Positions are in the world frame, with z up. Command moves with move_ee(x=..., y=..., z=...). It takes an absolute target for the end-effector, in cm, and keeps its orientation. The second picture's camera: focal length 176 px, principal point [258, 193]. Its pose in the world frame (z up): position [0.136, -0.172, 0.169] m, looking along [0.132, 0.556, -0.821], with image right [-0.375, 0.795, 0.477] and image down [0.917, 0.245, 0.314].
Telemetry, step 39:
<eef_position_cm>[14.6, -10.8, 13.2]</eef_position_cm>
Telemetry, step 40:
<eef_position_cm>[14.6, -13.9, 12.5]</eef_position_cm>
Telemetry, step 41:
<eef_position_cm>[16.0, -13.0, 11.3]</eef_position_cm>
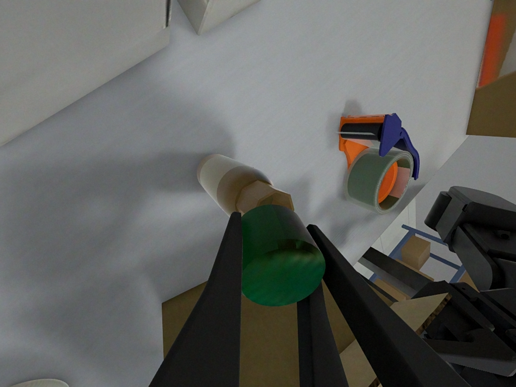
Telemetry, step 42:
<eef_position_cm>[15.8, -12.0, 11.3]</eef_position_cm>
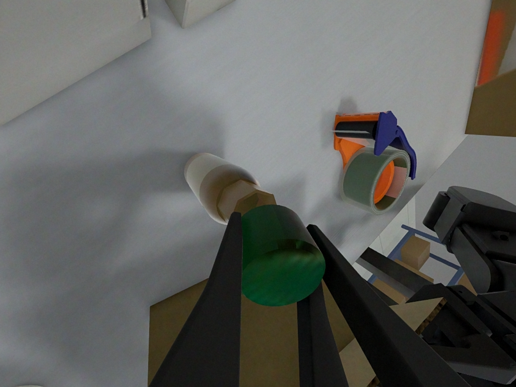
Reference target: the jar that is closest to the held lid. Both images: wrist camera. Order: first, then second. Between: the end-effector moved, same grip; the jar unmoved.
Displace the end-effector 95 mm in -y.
move_ee(x=15.8, y=-21.5, z=11.3)
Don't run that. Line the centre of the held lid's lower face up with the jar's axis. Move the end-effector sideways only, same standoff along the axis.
move_ee(x=15.4, y=-12.3, z=11.3)
